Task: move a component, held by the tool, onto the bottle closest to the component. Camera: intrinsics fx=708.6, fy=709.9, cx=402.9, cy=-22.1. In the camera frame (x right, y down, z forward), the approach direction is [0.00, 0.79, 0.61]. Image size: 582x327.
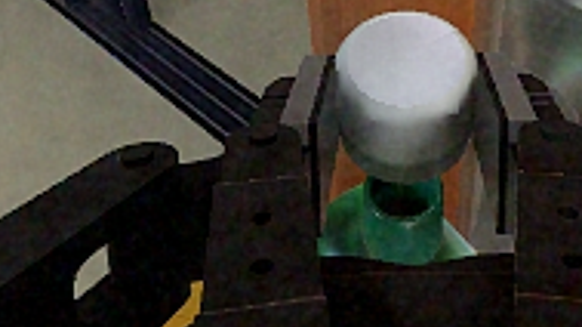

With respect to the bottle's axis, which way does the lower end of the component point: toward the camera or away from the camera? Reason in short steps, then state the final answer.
If it were straight, the component would be seen about 41° from end-on
It's seen about 35° from end-on
Its top leans 41 - 35 = 6° toward the camera, so its lower end points away from the camera
Answer: away
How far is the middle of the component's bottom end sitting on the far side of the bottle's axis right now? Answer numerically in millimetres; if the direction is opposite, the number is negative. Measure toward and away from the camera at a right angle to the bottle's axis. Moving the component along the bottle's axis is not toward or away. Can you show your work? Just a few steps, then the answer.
Lower end at (405, 124), bottle at (403, 188)
Gap along the axis ≈ 35.9 mm
Pushed straight on, it lands at (404, 214)
Its miss has a component of 25.8 px toward the camera
Scale that way ≈ 3.2 px/mm
Offset = 25.8 / 3.2 = 8.1 mm
Answer: -8.1
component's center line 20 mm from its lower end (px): (405, 69)
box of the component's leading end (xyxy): [339, 71, 471, 183]
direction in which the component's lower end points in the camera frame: [0.00, 0.72, 0.69]
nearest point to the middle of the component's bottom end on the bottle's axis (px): (404, 98)
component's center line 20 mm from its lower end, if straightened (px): (406, 62)
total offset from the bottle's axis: 8.1 mm
